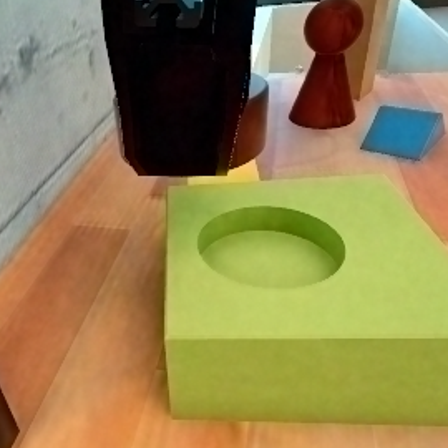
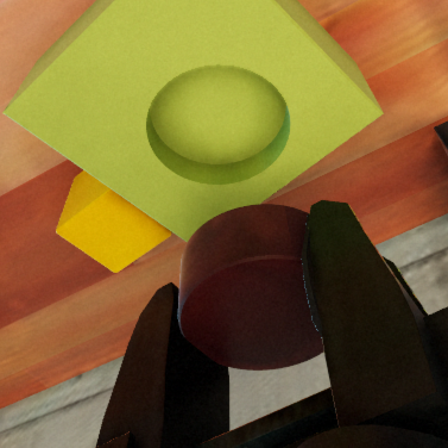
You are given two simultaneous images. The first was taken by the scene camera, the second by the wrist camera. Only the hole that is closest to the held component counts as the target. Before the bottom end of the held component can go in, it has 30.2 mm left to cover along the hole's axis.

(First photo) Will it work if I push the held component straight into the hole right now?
Not yet. Move the held component 22.4 mm right and 4.3 mm towards the camera. Then push it straight in.
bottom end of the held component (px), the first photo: (190, 145)
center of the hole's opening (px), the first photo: (268, 242)
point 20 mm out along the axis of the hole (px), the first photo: (272, 183)
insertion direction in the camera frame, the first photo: [0.13, 0.83, 0.54]
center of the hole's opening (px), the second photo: (218, 128)
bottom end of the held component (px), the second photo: (260, 261)
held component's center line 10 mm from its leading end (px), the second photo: (263, 294)
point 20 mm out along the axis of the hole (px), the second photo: (219, 173)
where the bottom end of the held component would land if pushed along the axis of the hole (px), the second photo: (251, 182)
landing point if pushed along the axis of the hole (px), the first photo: (193, 232)
